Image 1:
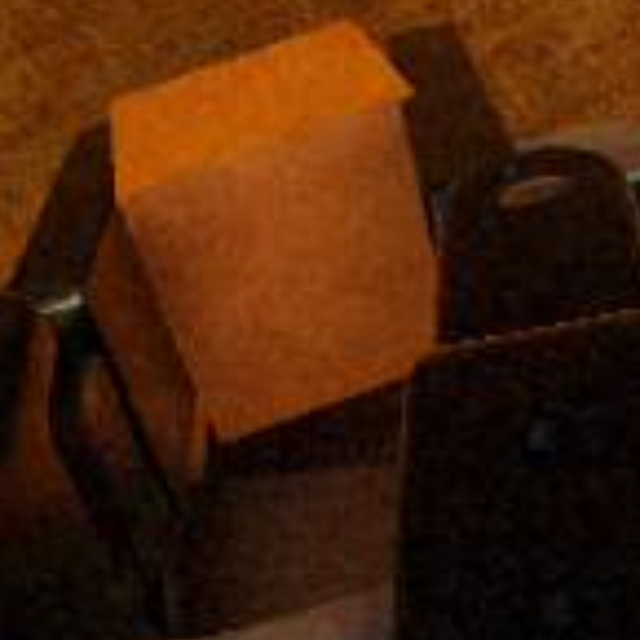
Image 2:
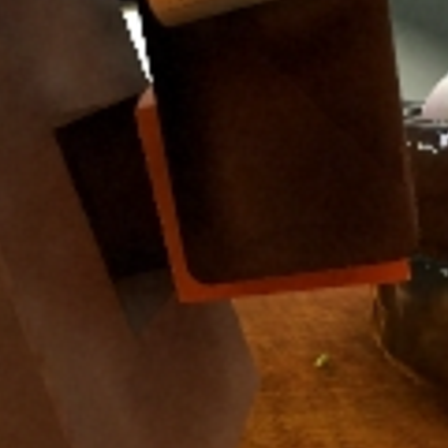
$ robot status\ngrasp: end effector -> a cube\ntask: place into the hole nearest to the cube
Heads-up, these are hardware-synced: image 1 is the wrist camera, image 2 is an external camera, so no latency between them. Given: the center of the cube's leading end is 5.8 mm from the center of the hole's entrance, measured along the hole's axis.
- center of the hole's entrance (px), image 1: (326, 362)
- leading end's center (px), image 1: (326, 331)
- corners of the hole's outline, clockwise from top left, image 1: (189, 284), (451, 262), (492, 454), (177, 481)
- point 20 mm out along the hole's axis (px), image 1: (311, 200)
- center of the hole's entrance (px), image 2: (135, 199)
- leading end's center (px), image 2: (166, 176)
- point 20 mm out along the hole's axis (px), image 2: (275, 156)
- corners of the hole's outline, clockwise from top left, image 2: (47, 116), (137, 93), (199, 259), (134, 340)
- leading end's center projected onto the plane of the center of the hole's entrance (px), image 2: (130, 188)
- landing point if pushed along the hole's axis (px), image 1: (330, 374)
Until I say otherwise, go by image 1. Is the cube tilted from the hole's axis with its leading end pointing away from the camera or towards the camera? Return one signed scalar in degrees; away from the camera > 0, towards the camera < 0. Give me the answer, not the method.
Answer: -10
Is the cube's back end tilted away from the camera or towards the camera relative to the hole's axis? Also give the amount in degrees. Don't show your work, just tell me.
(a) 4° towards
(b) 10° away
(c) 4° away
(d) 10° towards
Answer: b
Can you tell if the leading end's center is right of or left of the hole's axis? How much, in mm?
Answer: right, 0.3 mm
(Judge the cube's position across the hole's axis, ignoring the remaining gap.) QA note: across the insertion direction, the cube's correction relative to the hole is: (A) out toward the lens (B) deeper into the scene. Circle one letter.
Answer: B
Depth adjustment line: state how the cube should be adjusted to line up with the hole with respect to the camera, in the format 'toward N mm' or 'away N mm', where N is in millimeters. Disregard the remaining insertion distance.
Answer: away 1.9 mm
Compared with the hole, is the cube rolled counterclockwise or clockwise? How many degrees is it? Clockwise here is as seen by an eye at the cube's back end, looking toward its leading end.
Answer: counterclockwise, 10°
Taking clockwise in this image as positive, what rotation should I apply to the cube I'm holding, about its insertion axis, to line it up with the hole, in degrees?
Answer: +10°
